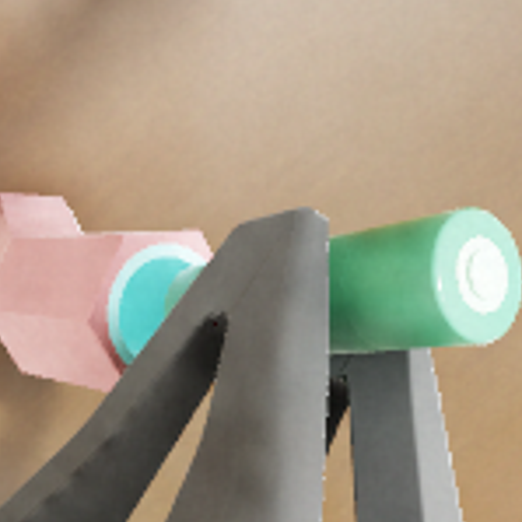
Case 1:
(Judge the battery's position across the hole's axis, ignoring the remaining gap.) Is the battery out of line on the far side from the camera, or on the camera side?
On the far side from the camera, 3 mm.
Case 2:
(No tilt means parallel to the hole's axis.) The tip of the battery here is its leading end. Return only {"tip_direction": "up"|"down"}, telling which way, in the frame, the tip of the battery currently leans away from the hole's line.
{"tip_direction": "down"}
